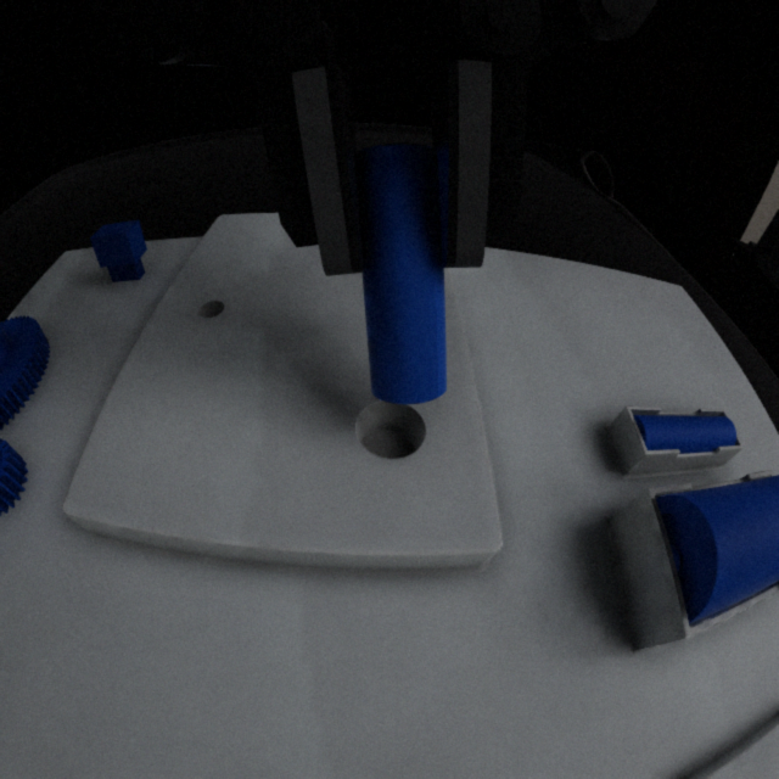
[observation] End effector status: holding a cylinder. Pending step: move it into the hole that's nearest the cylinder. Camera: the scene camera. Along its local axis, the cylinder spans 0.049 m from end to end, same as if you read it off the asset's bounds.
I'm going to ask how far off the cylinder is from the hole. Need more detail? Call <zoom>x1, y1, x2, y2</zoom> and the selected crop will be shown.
<zoom>170, 40, 630, 500</zoom>
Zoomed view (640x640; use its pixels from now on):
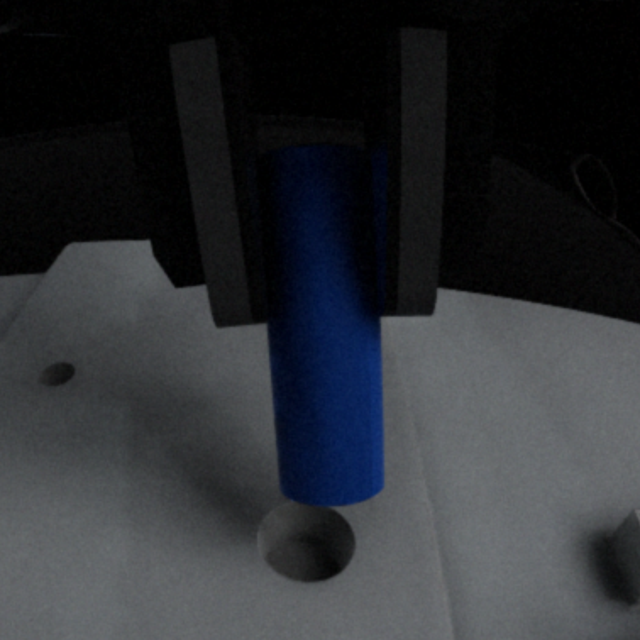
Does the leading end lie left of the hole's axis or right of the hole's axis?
Right
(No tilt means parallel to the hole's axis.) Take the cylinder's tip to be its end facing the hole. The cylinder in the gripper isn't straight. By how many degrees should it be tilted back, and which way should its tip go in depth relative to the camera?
28°, tip away from the camera
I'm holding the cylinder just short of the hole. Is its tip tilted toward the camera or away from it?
Toward the camera.
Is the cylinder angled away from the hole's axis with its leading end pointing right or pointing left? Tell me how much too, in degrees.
12° right
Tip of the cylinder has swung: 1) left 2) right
2
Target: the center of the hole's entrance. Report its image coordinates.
[306, 539]
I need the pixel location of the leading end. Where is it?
[332, 487]
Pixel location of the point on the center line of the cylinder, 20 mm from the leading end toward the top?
[325, 357]
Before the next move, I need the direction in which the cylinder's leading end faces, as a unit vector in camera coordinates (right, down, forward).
[0.06, 0.93, 0.36]
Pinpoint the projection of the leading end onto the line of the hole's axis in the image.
[314, 487]
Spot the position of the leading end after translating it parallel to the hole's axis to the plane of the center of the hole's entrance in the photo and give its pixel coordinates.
[322, 539]
